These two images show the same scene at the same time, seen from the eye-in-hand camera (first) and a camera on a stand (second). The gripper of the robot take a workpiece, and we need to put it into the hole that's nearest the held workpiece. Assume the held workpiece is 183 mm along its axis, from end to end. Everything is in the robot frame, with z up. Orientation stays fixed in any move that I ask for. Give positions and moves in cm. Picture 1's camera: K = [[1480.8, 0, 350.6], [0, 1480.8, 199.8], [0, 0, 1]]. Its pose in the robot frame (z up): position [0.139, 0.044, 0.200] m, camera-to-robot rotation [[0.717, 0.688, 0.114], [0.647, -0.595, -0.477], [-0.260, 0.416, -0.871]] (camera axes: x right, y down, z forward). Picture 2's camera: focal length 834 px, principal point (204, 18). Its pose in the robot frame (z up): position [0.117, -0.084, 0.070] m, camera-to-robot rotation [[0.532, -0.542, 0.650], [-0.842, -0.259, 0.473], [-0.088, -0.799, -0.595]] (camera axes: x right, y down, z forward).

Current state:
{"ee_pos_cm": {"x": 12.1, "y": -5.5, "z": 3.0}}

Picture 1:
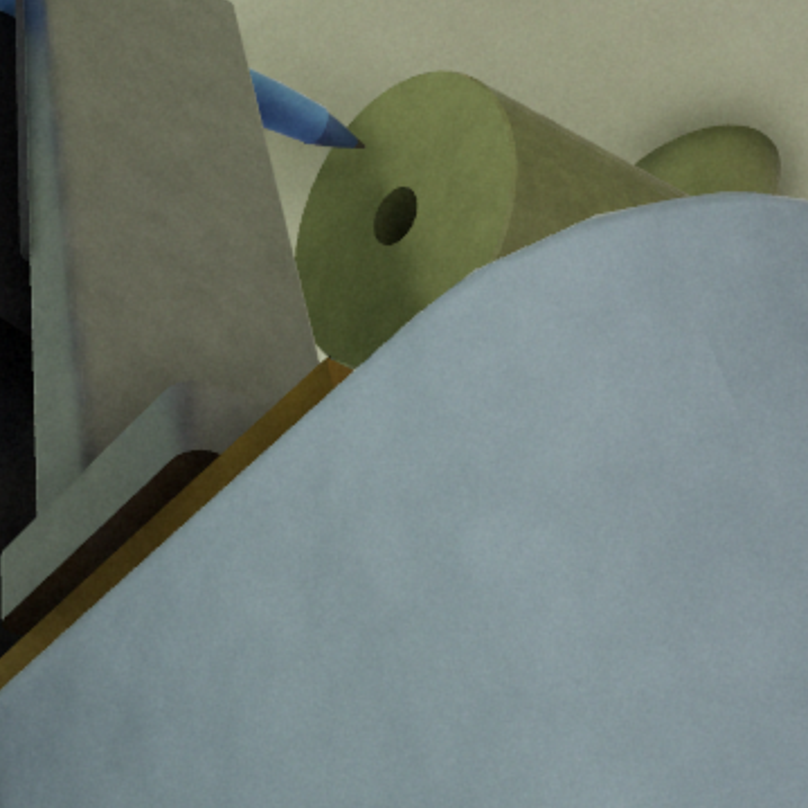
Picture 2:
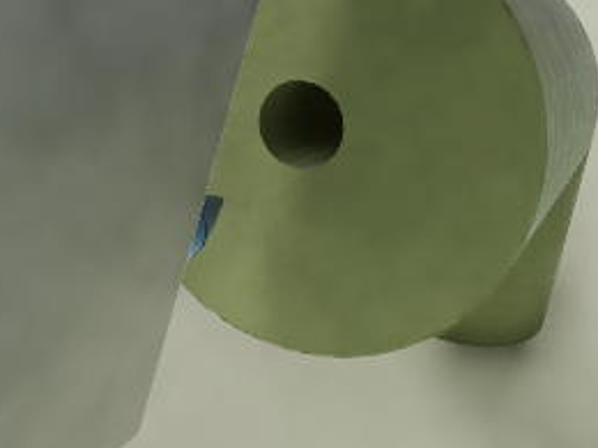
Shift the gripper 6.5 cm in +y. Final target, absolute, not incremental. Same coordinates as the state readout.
{"x": 12.1, "y": 1.0, "z": 3.0}
